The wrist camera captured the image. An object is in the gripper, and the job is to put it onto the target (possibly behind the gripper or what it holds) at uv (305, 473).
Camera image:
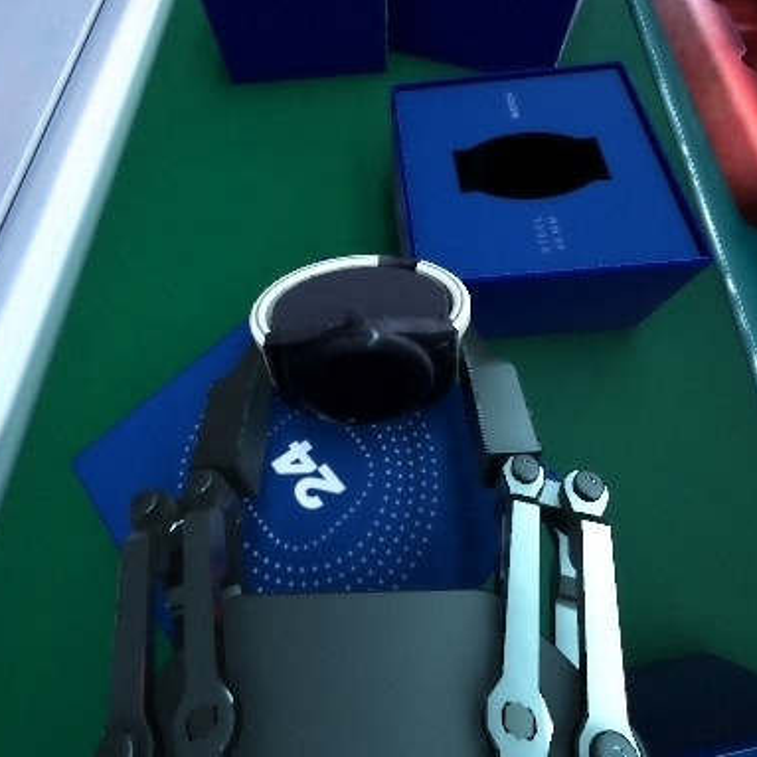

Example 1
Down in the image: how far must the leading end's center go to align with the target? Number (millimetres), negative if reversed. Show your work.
Leading end at [368, 418], target at [305, 473]
Gap along the axis ≈ 12.8 mm
Pushed straight on, it lands at [370, 425]
Its miss has a component of 47.0 px up in the image
Scale that way ≈ 2.95 px/mm
Offset = 47.0 / 2.95 = 15.9 mm
Answer: 15.9
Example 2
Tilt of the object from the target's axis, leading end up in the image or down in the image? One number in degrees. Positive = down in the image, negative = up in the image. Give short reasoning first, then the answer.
Leading end at [368, 418]
30 mm back along its center line: [359, 358]
If it were straight, that would be at [362, 397]
The difference has a component of 41.6 px up in the image
At about 3.37 px/mm, that's 41.6 / 3.37 = 12.3 mm
Its rear end leans asin(12.3 / 30) = 24° that way, so its leading end points down in the image
Answer: 24
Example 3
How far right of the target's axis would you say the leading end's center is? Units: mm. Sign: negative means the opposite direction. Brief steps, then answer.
Leading end at [368, 418], target at [305, 473]
Gap along the axis ≈ 12.8 mm
Pushed straight on, it lands at [370, 425]
Its miss has a component of 64.0 px right
Scale that way ≈ 2.79 px/mm
Offset = 64.0 / 2.79 = 22.9 mm
Answer: 22.9
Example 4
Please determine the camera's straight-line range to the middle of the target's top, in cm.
18.1 cm
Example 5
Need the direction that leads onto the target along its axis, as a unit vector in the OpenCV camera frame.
[0.08, 0.45, 0.89]
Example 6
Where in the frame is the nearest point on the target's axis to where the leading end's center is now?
[298, 469]
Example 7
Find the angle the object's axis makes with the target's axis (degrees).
24
